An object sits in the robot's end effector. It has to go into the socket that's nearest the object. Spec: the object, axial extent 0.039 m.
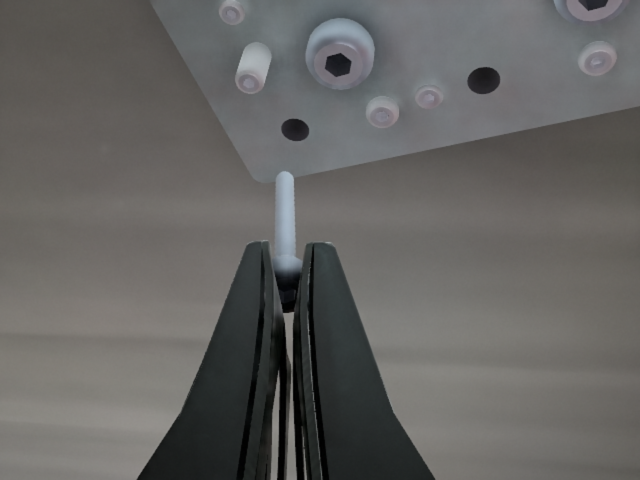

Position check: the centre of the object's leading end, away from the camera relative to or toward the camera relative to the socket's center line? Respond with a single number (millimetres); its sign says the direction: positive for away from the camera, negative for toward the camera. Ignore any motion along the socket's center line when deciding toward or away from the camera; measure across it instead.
-2.0
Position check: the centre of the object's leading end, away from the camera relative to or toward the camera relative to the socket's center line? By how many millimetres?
2.0 mm toward
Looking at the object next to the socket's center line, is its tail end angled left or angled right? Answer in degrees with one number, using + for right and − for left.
5.4
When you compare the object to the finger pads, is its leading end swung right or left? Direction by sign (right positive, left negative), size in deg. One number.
-0.6
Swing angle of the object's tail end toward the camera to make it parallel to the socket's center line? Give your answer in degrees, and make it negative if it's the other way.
-18.3
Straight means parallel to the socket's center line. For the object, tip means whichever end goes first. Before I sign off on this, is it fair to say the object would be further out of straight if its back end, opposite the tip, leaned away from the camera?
No
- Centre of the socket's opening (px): (295, 130)
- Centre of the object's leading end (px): (284, 178)
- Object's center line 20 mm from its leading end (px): (285, 229)
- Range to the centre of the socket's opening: 15.7 cm
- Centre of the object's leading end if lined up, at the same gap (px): (283, 185)
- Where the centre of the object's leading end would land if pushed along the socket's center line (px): (296, 122)
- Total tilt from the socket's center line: 19.0°
